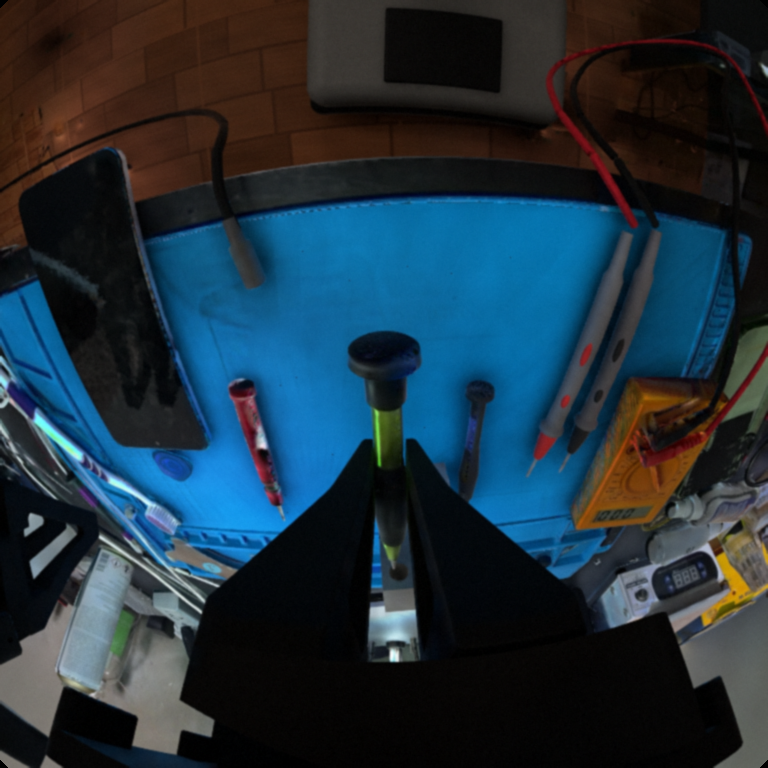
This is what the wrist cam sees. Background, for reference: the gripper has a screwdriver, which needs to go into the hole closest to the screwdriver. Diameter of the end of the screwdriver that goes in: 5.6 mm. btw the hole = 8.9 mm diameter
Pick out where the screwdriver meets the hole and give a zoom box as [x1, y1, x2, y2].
[350, 520, 450, 620]
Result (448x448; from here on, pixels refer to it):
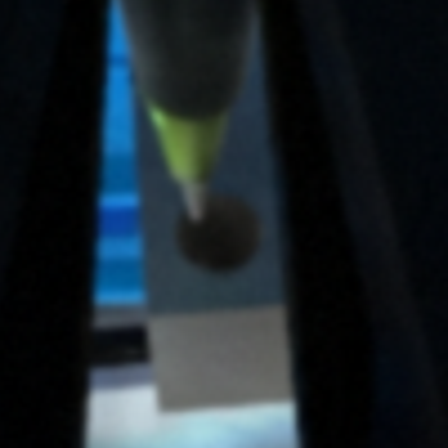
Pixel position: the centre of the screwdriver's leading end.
(197, 216)
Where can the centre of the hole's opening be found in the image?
(218, 232)
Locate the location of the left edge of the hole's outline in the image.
(173, 234)
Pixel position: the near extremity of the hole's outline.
(220, 271)
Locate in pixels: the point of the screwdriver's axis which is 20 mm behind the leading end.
(192, 118)
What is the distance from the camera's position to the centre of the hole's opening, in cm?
17.3 cm
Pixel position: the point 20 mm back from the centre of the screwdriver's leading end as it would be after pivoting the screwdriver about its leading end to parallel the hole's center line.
(191, 121)
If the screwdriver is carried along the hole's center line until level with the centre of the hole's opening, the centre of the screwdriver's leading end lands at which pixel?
(197, 229)
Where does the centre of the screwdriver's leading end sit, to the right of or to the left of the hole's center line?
left
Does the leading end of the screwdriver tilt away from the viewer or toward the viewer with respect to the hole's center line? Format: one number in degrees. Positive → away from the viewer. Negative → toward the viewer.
-1
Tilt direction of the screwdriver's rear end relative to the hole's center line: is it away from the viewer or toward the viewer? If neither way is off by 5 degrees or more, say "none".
none
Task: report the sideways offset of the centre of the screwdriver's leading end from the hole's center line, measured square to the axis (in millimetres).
2.1 mm
